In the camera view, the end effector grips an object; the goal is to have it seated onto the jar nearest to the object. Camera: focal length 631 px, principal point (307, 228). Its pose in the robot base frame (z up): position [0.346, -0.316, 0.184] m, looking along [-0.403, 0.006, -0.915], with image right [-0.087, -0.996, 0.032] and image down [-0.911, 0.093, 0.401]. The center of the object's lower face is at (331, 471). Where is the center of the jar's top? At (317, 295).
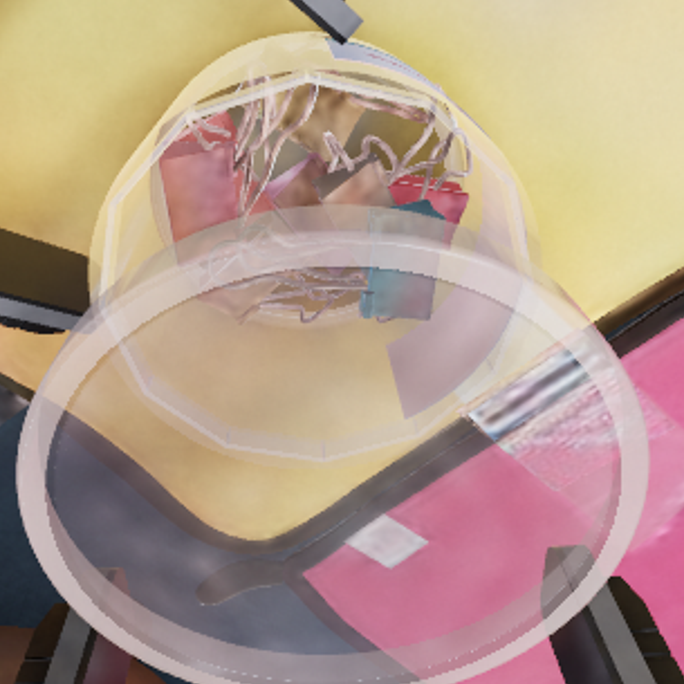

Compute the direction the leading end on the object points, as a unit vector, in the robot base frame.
[0.00, -0.02, -1.00]

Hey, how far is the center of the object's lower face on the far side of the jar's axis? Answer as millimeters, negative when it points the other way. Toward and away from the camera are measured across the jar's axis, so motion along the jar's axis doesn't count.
16.0

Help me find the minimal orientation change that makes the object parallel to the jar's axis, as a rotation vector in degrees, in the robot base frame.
[1, 0, 0]

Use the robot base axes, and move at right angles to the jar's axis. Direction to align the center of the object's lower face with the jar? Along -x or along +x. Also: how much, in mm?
+x, 16.0 mm
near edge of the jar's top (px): (297, 79)
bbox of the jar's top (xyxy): [99, 80, 530, 459]
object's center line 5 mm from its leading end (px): (332, 494)
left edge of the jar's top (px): (103, 314)
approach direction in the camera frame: [-0.03, -0.40, 0.92]
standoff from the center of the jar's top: 33.1 mm
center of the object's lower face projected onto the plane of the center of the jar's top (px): (321, 358)
